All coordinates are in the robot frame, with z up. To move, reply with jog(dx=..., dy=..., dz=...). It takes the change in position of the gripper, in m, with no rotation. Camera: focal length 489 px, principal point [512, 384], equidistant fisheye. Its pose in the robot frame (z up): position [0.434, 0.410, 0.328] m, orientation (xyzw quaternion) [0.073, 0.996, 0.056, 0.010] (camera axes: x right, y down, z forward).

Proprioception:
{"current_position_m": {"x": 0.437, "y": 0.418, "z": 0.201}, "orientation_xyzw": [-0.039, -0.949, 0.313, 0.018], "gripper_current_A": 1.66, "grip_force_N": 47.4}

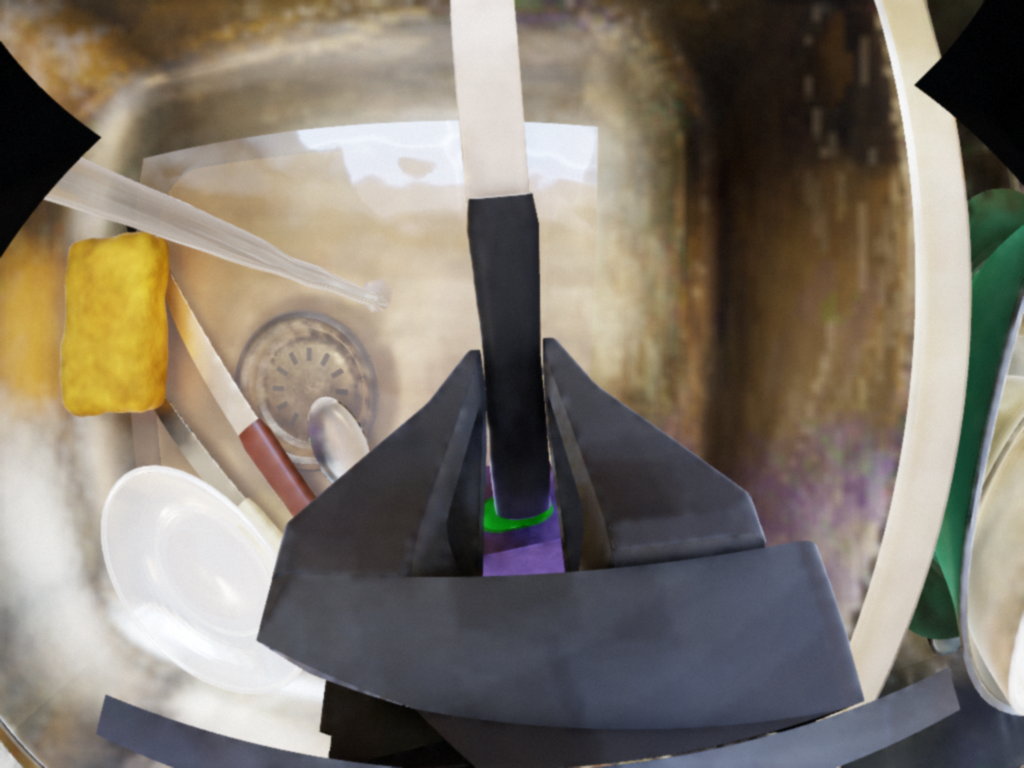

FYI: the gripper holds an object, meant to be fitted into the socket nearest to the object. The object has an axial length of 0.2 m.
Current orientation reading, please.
[-0.039, -0.949, 0.313, 0.018]

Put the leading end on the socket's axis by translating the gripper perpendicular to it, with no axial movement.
jog(dx=0.003, dy=-0.001, dz=-0.003)

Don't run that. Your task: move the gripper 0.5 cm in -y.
jog(dx=0.000, dy=-0.005, dz=0.000)
